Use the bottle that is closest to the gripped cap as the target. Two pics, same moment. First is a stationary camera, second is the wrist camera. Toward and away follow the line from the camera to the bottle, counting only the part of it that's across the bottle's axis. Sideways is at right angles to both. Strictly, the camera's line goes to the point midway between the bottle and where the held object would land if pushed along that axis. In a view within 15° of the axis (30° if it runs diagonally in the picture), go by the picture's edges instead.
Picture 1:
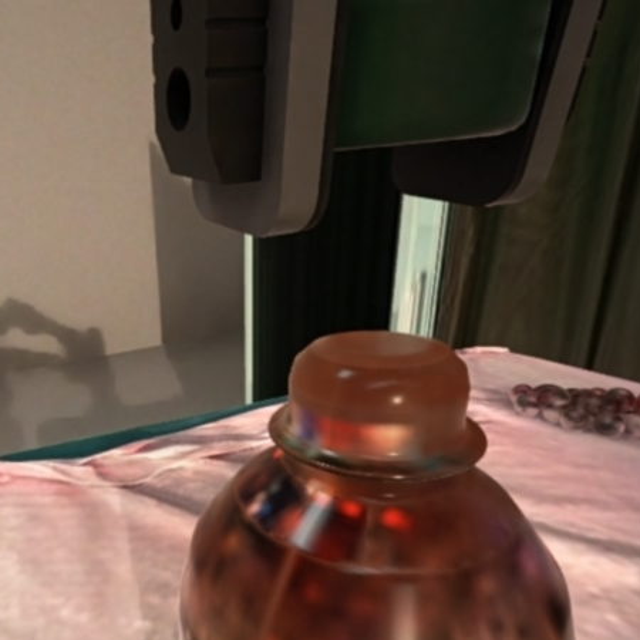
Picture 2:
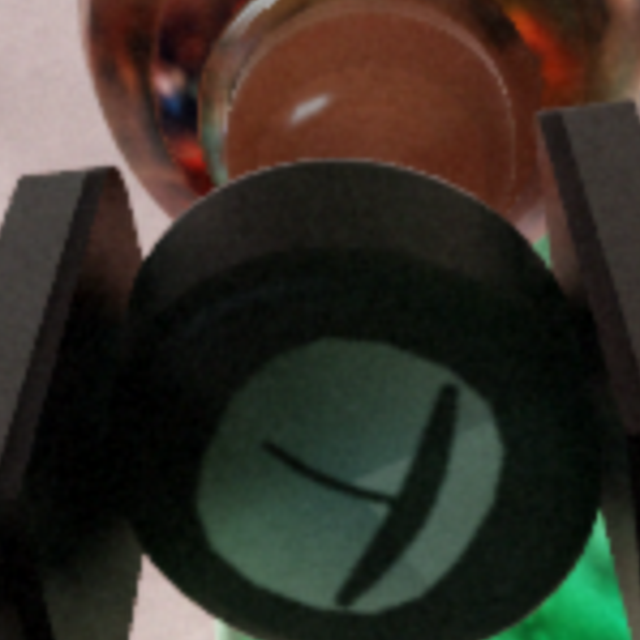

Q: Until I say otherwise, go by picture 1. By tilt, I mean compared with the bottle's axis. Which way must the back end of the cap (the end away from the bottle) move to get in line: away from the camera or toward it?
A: Away from the camera
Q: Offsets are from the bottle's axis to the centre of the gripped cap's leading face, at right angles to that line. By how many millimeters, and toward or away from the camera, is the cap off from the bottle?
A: 2 mm toward the camera.
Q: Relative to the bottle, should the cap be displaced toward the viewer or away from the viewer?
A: Away from the viewer
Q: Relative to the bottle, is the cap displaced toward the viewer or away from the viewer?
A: Toward the viewer
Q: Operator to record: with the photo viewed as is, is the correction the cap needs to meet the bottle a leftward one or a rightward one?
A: Rightward
